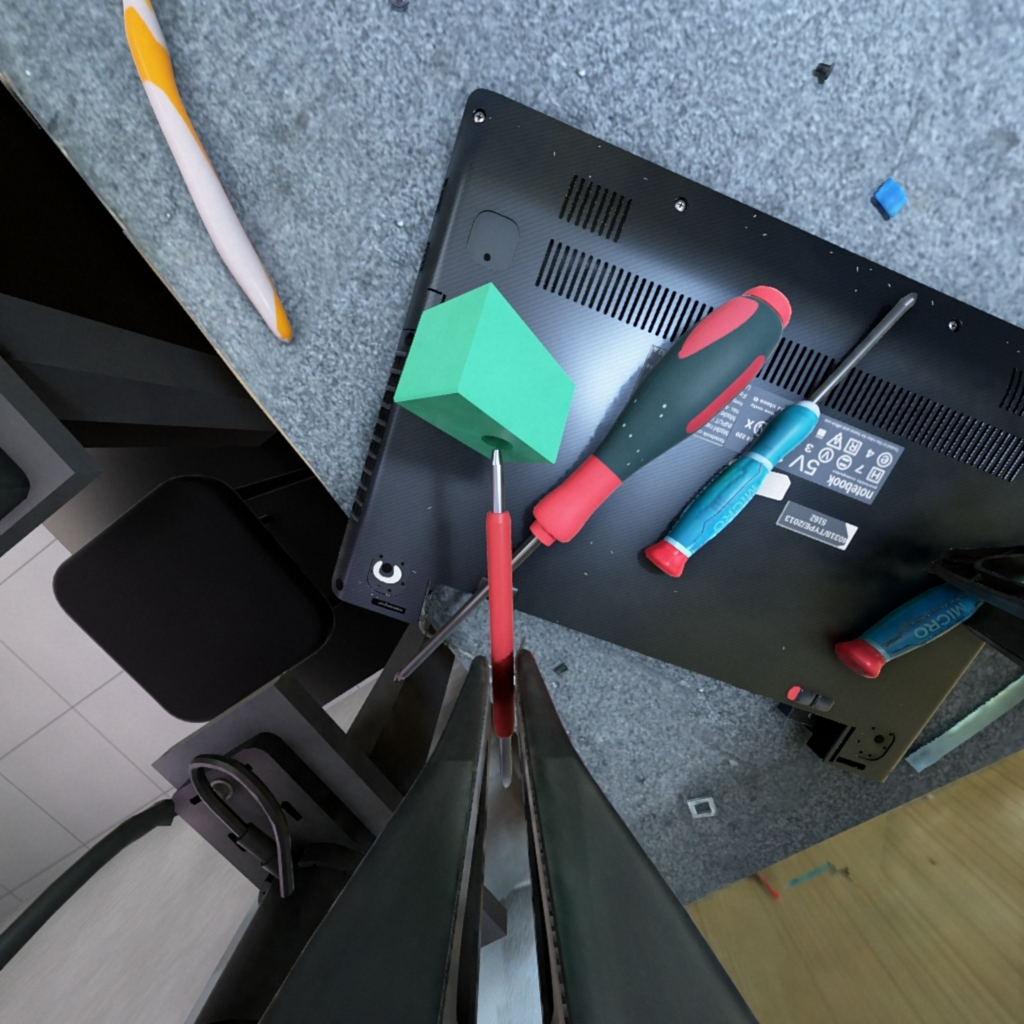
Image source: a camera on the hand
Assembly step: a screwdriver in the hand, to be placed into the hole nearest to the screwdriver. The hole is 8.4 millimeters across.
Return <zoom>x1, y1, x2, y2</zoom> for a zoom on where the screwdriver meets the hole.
<zoom>390, 410, 540, 560</zoom>
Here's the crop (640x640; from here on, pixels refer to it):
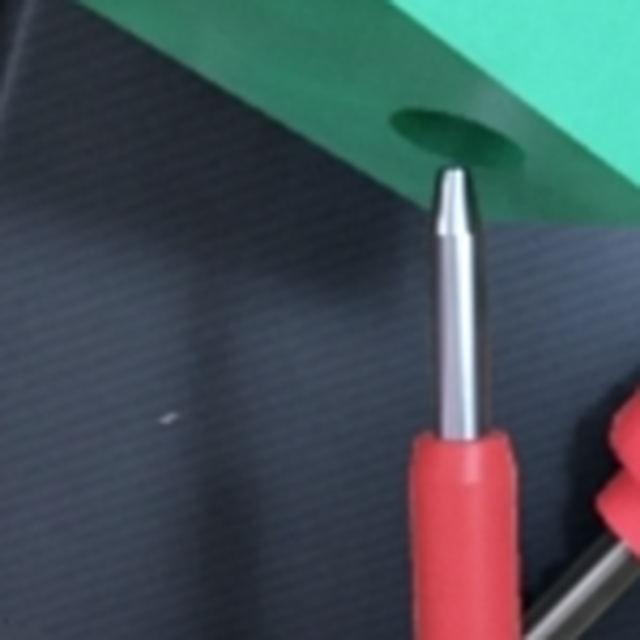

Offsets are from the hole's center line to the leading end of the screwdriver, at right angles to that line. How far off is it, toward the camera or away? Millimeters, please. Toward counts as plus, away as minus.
-3 mm

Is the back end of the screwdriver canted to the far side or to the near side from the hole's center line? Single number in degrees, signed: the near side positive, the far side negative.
-16

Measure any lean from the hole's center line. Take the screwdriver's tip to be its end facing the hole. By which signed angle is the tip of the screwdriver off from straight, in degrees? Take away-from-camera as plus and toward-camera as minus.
-16°
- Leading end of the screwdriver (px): (453, 167)
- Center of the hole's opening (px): (457, 139)
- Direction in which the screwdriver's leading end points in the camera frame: [-0.02, -0.99, -0.17]
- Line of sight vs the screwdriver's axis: 89 degrees
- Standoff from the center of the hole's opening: 1 mm
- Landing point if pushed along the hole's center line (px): (456, 157)
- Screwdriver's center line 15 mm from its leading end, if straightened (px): (385, 402)
